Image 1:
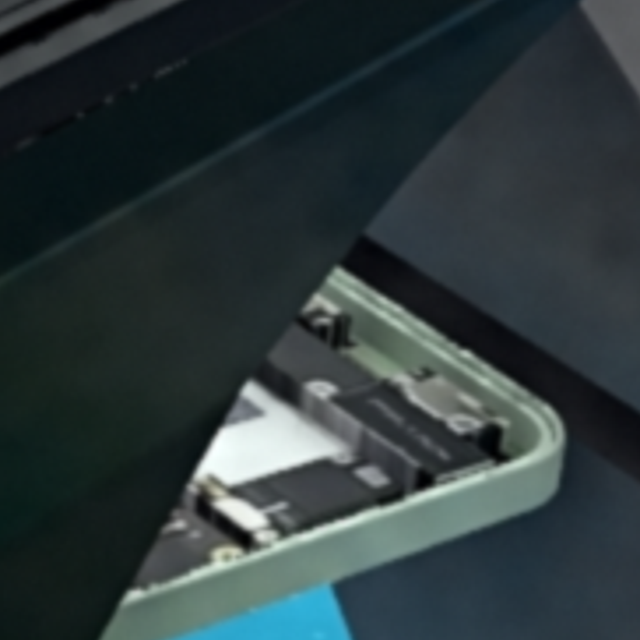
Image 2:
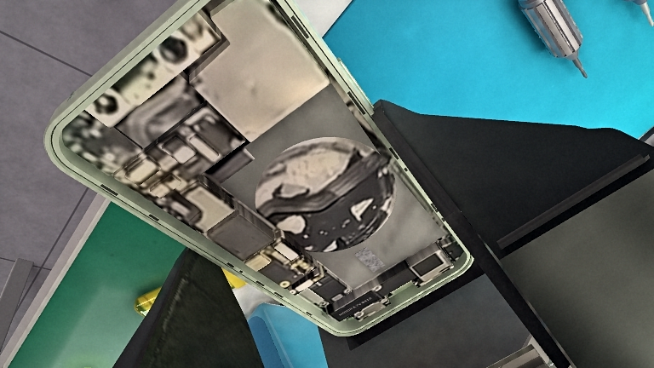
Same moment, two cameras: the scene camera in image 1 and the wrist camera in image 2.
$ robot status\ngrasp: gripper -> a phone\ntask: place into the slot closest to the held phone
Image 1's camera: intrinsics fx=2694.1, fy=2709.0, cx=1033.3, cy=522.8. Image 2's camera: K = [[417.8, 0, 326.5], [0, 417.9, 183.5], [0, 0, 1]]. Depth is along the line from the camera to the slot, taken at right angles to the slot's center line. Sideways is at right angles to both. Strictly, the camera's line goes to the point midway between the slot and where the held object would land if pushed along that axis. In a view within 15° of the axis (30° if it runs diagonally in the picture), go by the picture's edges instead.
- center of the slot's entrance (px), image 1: [483, 345]
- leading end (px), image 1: [419, 344]
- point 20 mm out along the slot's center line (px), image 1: [364, 379]
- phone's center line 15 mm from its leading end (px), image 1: [328, 369]
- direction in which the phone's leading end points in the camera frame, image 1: [0.61, -0.27, 0.74]
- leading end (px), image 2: [407, 298]
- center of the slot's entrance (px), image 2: [412, 304]
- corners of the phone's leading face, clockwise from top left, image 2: [350, 322], [460, 258], [469, 271], [355, 336]
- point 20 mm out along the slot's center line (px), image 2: [393, 286]
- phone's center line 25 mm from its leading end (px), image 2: [381, 274]
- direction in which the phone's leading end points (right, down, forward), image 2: [0.54, 0.55, 0.63]
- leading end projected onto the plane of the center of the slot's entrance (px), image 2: [416, 306]
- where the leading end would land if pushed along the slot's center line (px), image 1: [478, 327]
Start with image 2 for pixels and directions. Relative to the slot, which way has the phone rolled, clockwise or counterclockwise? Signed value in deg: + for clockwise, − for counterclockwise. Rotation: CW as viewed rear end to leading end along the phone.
1
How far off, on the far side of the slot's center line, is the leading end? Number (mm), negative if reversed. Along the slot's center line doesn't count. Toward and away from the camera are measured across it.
-2.4
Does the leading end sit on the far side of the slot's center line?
no
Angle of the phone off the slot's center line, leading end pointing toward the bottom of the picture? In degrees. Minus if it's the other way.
-1
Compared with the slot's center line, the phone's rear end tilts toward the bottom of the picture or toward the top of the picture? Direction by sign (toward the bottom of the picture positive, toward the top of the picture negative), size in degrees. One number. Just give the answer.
1
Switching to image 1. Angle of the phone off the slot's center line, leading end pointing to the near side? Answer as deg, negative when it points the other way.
-1
